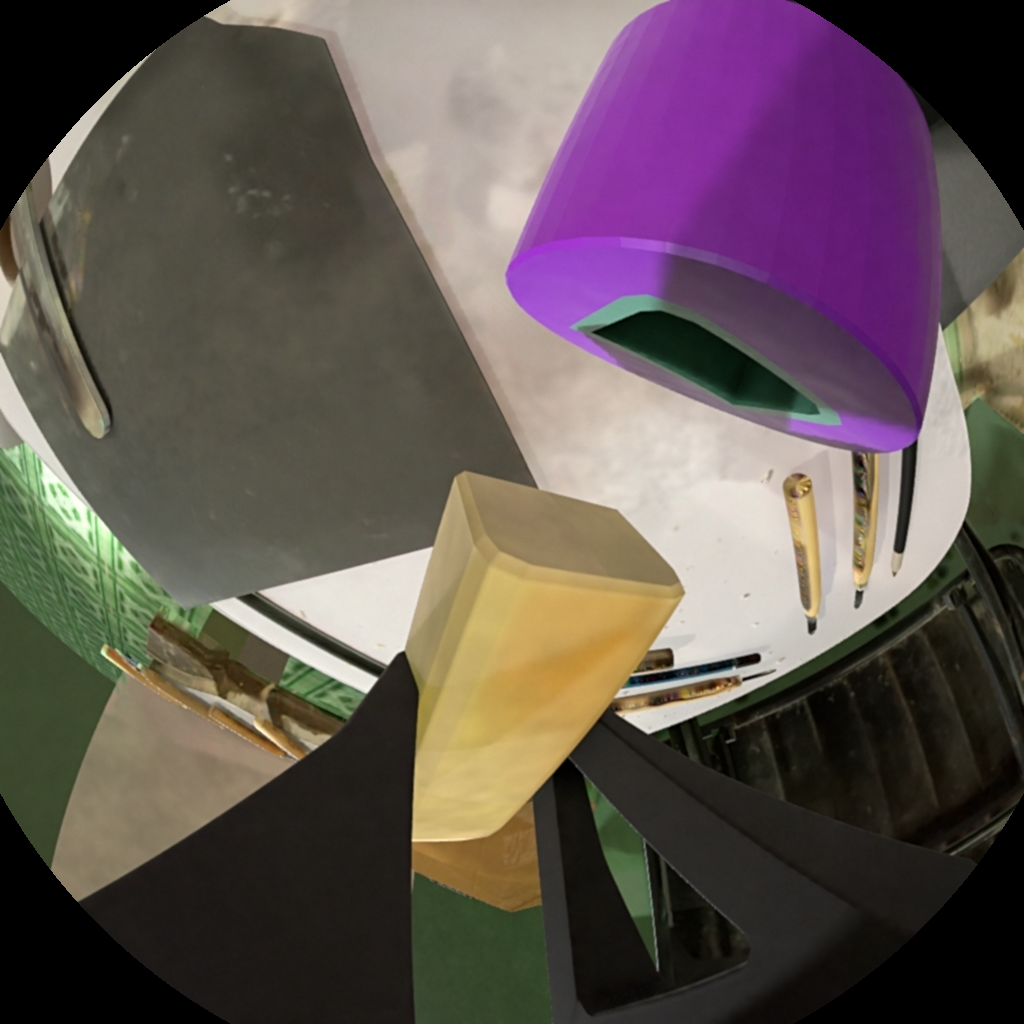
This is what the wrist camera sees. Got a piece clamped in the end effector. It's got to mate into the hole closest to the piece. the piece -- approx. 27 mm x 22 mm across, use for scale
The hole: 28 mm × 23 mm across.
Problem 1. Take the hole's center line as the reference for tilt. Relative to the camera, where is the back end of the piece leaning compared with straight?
Away from the camera
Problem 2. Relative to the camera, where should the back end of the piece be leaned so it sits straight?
Toward the camera
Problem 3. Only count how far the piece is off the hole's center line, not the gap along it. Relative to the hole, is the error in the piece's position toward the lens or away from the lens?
Toward the lens
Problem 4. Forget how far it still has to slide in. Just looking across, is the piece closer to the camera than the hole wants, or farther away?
closer
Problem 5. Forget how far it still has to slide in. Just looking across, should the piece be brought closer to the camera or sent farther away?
farther away
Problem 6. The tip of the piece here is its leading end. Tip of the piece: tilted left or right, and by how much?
Right by 3°
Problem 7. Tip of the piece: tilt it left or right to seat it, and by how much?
Left by 3°
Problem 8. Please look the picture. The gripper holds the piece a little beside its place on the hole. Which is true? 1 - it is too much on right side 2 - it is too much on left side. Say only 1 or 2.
2
